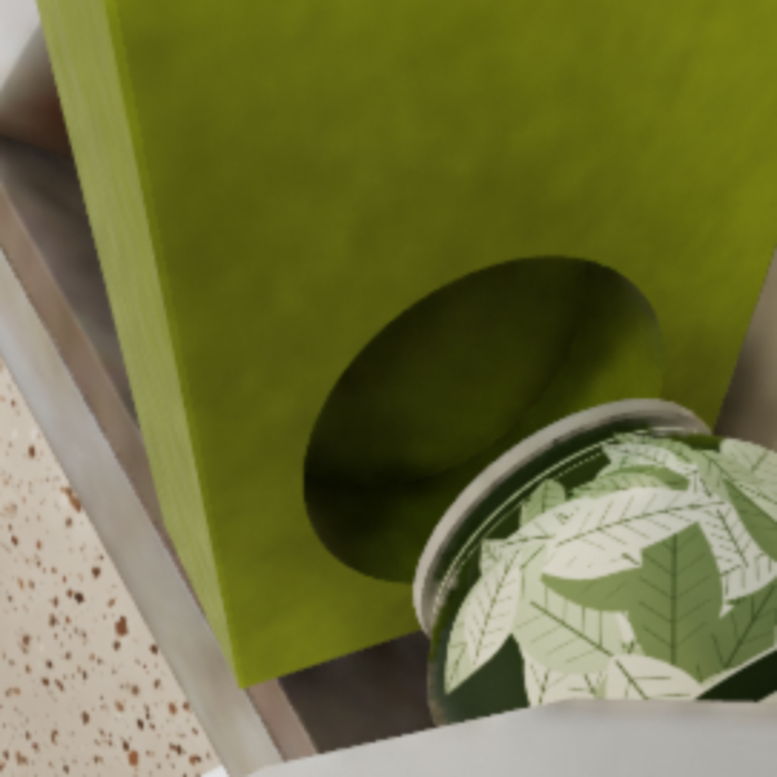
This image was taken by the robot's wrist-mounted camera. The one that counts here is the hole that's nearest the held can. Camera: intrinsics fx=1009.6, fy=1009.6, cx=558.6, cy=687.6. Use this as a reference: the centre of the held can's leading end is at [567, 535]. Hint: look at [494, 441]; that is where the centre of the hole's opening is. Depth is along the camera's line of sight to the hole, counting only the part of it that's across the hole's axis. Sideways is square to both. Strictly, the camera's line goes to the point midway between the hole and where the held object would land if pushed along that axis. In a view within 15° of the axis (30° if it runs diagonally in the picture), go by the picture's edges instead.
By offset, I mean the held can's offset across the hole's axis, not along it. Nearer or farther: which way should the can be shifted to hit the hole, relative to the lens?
Farther

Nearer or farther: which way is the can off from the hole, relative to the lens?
Nearer

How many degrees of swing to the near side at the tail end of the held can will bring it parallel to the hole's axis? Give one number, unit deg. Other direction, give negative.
1.3
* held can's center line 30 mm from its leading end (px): [668, 678]
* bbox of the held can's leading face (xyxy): [412, 395, 710, 649]
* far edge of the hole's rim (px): [559, 532]
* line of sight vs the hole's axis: 50.3 degrees
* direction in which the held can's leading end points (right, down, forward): [-0.49, -0.76, 0.42]
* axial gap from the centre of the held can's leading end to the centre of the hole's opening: 27.5 mm
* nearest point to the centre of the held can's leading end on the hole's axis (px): [571, 550]
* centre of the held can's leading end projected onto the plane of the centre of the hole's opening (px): [488, 425]
